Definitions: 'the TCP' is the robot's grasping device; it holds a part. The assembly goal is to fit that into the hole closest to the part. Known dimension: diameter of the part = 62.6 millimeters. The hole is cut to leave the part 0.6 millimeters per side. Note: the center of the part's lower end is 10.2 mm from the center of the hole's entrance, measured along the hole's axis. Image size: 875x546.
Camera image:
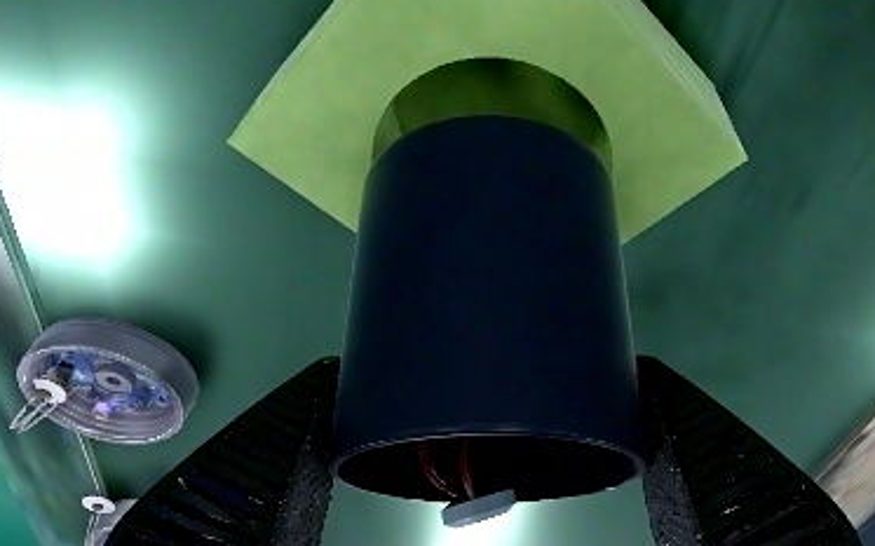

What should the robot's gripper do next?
Swing the part's back end 4° left and 19° to the near side, pivoting on its leading end. Move the part 1 mm to the near side. Then push it straight in.

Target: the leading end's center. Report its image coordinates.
(489, 195)

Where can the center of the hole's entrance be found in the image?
(492, 172)

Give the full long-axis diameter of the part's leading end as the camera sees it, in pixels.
246 px

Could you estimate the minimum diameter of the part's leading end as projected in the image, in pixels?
145 px

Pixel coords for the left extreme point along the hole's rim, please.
(371, 159)

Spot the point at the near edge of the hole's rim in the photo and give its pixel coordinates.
(503, 57)

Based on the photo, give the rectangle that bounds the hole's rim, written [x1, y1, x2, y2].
[371, 57, 613, 262]

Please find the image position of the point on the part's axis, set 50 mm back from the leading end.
(488, 385)

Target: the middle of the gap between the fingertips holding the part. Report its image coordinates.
(488, 343)

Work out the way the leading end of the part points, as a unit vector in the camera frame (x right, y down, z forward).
[-0.02, -0.86, 0.52]

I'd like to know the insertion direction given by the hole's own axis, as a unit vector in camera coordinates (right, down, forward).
[0.03, -0.64, 0.77]

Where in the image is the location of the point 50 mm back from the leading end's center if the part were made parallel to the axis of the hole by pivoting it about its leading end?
(475, 342)

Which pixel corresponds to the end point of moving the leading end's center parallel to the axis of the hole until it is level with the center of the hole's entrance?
(491, 174)

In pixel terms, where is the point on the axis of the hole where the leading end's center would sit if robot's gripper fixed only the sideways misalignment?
(490, 193)
